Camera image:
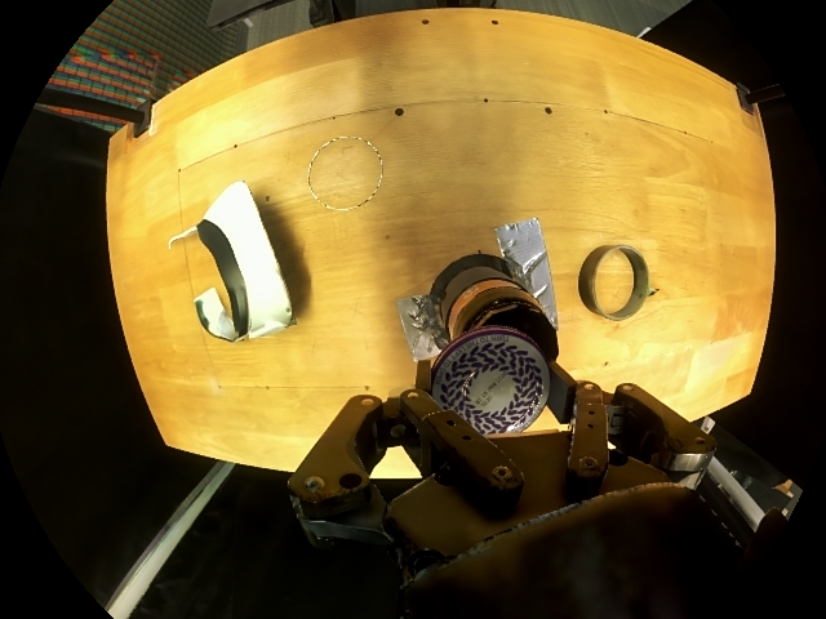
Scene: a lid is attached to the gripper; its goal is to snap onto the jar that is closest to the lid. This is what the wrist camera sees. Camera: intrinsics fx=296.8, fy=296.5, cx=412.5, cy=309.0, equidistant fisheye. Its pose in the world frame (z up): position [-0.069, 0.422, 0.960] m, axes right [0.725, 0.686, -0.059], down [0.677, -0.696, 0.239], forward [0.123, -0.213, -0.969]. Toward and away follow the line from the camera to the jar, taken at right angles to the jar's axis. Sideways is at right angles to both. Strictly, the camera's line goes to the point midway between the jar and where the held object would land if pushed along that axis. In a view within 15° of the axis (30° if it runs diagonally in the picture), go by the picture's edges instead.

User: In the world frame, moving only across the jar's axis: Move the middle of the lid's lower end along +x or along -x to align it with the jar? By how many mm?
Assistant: +x, 8.1 mm
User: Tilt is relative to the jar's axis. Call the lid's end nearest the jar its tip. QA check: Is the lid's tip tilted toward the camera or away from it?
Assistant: The tip is tilted 2.7° away from the camera.
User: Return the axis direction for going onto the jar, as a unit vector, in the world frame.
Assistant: [0.00, 0.00, -1.00]
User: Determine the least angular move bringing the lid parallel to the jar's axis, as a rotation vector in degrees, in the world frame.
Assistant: [3, 2, 0]
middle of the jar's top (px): (514, 355)
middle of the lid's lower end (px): (489, 385)
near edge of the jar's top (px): (493, 313)
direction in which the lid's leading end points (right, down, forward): [0.06, -0.18, 0.98]
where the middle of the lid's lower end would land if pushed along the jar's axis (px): (483, 367)
